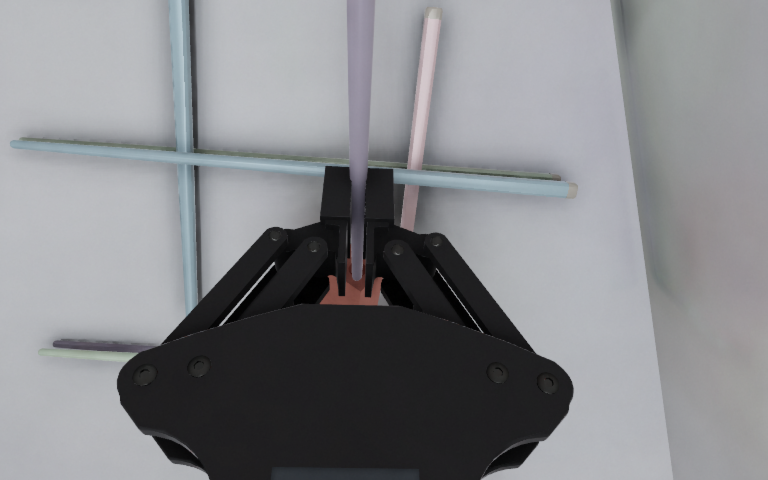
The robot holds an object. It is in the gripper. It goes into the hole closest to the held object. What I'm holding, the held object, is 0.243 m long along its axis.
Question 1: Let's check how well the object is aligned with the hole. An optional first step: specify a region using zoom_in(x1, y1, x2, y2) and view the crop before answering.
zoom_in(300, 210, 410, 320)
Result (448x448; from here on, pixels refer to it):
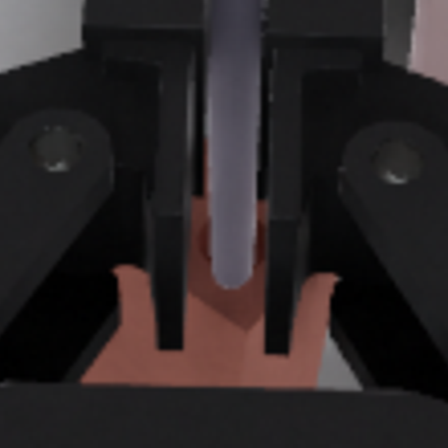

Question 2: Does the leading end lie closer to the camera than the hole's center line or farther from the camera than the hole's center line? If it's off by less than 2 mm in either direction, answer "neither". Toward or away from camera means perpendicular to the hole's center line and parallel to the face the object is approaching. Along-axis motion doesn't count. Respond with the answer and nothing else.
closer

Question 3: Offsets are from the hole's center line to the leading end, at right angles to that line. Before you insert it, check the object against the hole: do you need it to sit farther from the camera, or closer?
Farther

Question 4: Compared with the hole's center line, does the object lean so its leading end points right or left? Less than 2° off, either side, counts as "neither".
right

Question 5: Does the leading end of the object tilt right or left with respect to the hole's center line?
right
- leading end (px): [231, 277]
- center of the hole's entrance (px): [234, 241]
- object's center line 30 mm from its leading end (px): [235, 53]
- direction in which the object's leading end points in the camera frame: [-0.05, 0.63, 0.78]
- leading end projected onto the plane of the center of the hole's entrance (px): [230, 290]
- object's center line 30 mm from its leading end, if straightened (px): [260, 54]
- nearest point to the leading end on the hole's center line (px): [236, 227]
